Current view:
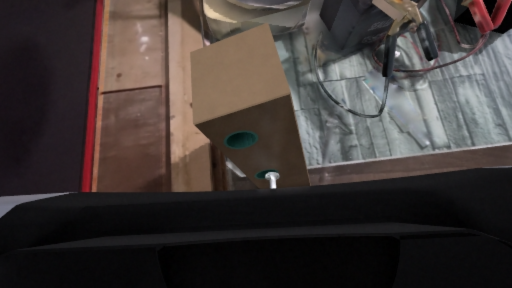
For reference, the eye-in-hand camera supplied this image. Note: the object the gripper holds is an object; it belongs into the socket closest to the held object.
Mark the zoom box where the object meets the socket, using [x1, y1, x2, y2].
[220, 140, 320, 240]
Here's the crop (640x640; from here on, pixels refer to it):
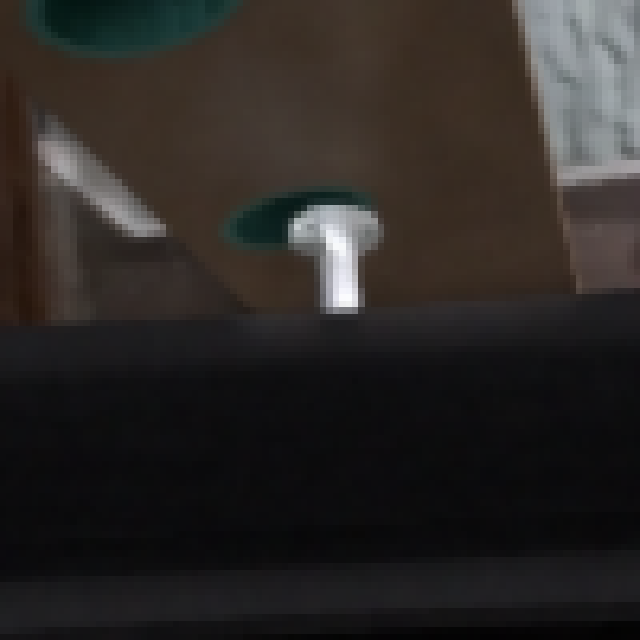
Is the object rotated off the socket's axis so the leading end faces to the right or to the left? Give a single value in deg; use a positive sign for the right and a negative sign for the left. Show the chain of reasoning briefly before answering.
Leading end at (334, 226)
10 mm back along its center line: (340, 310)
If it were straight, that would be at (353, 312)
The difference has a component of 12.2 px to the left
At about 9.33 px/mm, that's 12.2 / 9.33 = 1.3 mm
Its rear end leans asin(1.3 / 10) = 7° that way, so its leading end points to the right
So: +7
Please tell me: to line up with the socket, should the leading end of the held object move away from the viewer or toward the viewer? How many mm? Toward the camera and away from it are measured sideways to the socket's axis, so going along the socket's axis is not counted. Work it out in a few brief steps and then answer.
Leading end at (334, 226), socket at (297, 219)
Gap along the axis ≈ 1.9 mm
Pushed straight in, it lands at (330, 211)
Its miss has a component of 1.1 px toward the viewer
Scale that way ≈ 3.16 px/mm
Offset = 1.1 / 3.16 = 0.3 mm
So: 0.3 mm away
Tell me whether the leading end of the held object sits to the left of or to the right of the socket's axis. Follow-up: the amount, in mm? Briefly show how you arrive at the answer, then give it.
Leading end at (334, 226), socket at (297, 219)
Gap along the axis ≈ 1.9 mm
Pushed straight in, it lands at (330, 211)
Its miss has a component of 34.0 px to the right
Scale that way ≈ 8.95 px/mm
Offset = 34.0 / 8.95 = 3.8 mm
So: 3.8 mm right
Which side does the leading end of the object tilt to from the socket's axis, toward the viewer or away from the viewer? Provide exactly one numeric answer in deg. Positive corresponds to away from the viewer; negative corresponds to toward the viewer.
+8
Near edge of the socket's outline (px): (291, 195)
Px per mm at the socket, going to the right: 8.9
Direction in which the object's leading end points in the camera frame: [-0.02, -0.81, 0.58]
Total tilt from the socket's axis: 11°
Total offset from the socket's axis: 3.8 mm
